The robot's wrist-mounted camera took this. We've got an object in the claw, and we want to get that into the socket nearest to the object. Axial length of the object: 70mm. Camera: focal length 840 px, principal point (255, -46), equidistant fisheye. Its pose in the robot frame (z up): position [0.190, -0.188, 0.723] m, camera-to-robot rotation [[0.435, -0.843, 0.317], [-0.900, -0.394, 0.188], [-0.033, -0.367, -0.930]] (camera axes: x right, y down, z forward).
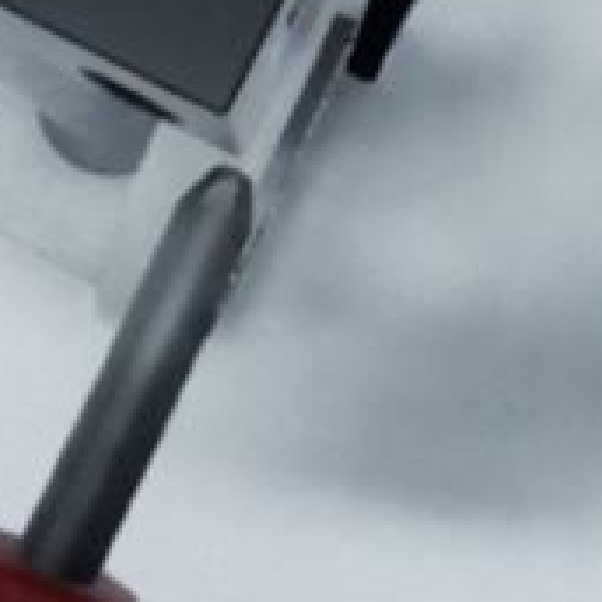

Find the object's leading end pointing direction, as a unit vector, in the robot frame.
[0.98, 0.07, -0.19]

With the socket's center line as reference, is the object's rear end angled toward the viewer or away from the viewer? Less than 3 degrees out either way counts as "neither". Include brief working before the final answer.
If it were straight, the object would be seen about 85° from end-on
It's seen about 74° from end-on
Its rear end leans 85 - 74 = 11° toward the viewer, so its leading end points away from the viewer
Answer: toward

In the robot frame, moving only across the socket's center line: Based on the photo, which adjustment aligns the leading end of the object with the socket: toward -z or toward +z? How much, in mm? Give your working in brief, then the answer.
Move to the right ≈ -9.8 mm, along [0.00, -0.98, -0.18]
Move away from the viewer ≈ -2.9 mm, along [0.00, 0.18, -0.98]
z: -9.8 × -0.18 + -2.9 × -0.98 = 4.6 mm
Answer: +z, 4.6 mm

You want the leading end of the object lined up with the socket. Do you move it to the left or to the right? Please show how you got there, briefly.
Leading end at (234, 173), socket at (133, 92)
Gap along the axis ≈ 1.7 mm
Pushed straight in, it lands at (244, 153)
Its miss has a component of 126.5 px to the right
Scale that way ≈ 12.88 px/mm
Offset = 126.5 / 12.88 = 9.8 mm
Answer: left

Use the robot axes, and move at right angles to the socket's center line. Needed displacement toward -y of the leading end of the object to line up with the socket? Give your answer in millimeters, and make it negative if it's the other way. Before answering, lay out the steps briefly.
Move to the right ≈ -9.8 mm, along [0.00, -0.98, -0.18]
Move away from the viewer ≈ -2.9 mm, along [0.00, 0.18, -0.98]
y: -9.8 × -0.98 + -2.9 × 0.18 = 9.1 mm
Answer: -9.1

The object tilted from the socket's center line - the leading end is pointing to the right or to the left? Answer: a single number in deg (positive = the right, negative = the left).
-2

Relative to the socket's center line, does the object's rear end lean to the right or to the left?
right

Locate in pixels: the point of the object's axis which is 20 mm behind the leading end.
(130, 405)

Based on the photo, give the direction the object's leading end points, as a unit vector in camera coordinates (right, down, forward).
[0.37, -0.78, 0.50]

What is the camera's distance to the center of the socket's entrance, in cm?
6.5 cm

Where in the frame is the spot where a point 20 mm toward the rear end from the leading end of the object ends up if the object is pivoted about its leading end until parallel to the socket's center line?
(122, 394)
